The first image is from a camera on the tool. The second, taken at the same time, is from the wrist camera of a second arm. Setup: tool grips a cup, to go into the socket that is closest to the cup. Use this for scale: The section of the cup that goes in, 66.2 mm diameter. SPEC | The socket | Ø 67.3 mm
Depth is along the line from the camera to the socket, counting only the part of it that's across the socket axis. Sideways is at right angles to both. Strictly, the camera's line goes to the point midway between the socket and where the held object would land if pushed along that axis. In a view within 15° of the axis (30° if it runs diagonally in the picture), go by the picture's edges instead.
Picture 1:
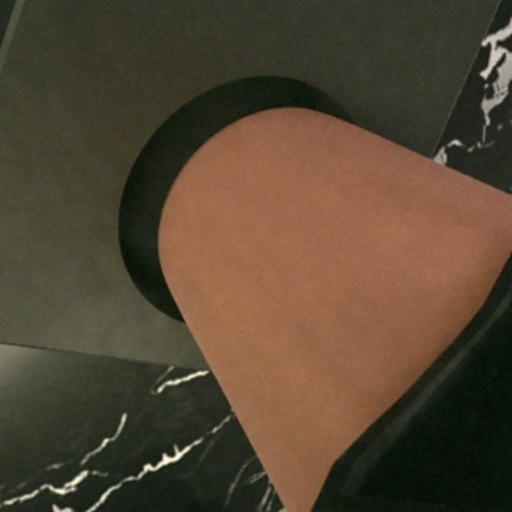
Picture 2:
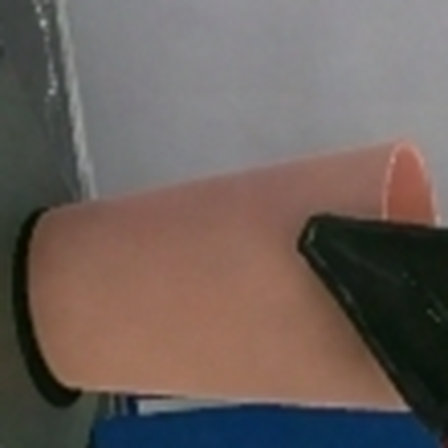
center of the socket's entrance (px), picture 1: [249, 207]
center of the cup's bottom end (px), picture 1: [270, 221]
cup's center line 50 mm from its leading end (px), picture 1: [372, 317]
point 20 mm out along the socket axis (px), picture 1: [286, 241]
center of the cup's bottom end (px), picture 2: [61, 299]
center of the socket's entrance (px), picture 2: [54, 310]
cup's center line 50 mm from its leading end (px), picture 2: [195, 292]
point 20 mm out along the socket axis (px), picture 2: [107, 306]
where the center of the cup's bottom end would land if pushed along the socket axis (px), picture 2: [60, 299]
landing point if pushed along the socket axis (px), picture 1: [269, 219]
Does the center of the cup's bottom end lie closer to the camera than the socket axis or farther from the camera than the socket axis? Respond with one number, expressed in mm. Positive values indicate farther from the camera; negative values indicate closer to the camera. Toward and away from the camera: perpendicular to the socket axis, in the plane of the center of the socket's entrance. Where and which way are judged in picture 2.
6
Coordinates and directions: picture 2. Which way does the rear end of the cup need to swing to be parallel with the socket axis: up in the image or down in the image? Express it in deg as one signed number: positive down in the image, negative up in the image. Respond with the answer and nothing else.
0
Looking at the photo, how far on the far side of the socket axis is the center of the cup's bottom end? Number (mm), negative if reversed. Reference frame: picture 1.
7
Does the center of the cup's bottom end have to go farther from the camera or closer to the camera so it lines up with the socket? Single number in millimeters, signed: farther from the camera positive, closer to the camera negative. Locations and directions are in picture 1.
-7
